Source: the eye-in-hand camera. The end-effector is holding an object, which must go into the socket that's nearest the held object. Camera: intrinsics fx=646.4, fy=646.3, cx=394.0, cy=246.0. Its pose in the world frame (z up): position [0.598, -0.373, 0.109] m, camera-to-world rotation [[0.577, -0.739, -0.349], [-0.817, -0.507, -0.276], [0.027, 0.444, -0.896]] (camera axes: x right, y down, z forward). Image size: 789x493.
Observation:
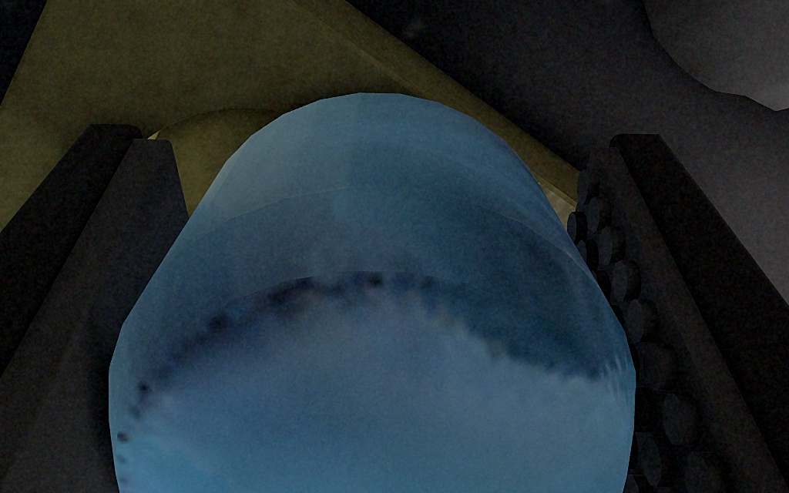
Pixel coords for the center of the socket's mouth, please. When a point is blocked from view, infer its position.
[259, 259]

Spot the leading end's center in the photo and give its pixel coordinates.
[376, 273]

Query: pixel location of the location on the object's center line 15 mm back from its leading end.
[375, 355]

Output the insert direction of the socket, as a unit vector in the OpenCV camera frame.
[-0.03, -0.44, 0.90]

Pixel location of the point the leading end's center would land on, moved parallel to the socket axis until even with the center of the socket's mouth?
[376, 216]

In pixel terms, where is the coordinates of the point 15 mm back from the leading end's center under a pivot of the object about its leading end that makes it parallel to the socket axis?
[377, 356]

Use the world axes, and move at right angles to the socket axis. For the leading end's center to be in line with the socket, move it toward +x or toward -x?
-x

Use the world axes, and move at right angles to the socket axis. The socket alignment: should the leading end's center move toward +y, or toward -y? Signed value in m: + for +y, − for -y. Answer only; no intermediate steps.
+0.009

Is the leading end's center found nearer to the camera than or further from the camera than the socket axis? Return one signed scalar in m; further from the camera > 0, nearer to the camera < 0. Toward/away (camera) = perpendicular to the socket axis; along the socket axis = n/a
-0.009

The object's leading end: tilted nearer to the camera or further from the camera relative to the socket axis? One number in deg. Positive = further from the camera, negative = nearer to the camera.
0

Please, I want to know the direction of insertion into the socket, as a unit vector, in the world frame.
[0.00, 0.00, -1.00]

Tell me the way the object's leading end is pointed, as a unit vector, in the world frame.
[0.00, -0.01, -1.00]
